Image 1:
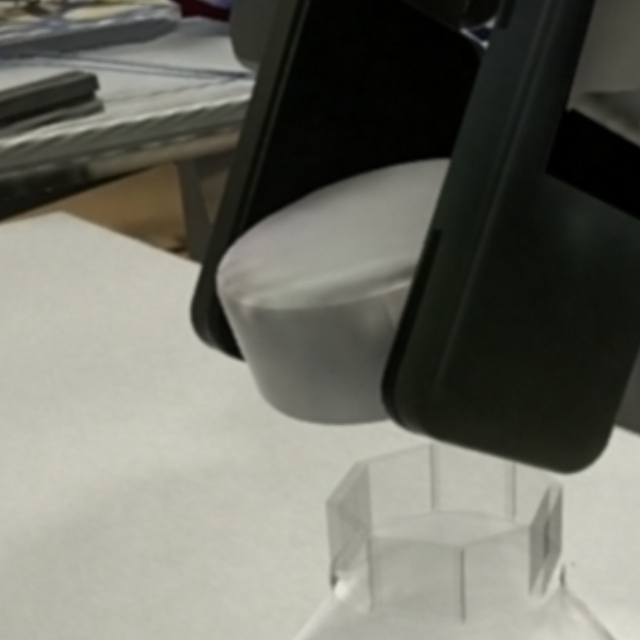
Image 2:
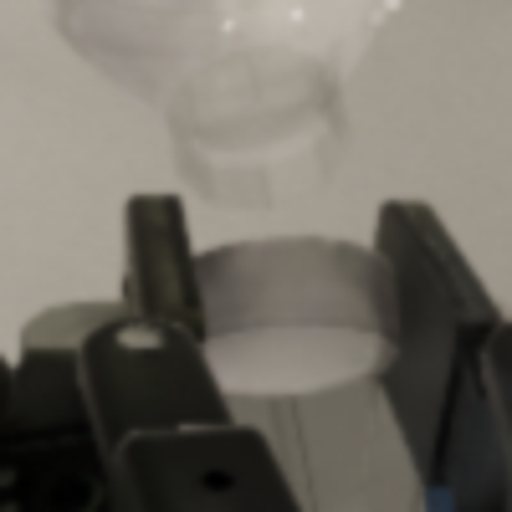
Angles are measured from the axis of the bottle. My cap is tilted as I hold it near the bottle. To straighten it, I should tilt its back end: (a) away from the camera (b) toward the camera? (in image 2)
b
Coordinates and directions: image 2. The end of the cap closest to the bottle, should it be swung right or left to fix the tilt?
It should be swung left.
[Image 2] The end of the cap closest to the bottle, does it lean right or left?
It leans right.
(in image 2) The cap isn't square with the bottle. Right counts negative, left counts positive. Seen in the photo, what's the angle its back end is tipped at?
8°
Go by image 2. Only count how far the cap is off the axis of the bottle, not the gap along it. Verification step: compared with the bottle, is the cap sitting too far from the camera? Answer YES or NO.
YES
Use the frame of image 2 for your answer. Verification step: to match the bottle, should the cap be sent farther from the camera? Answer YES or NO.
NO
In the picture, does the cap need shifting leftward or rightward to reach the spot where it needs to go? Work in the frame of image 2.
It needs shifting rightward.
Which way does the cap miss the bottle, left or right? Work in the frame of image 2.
left
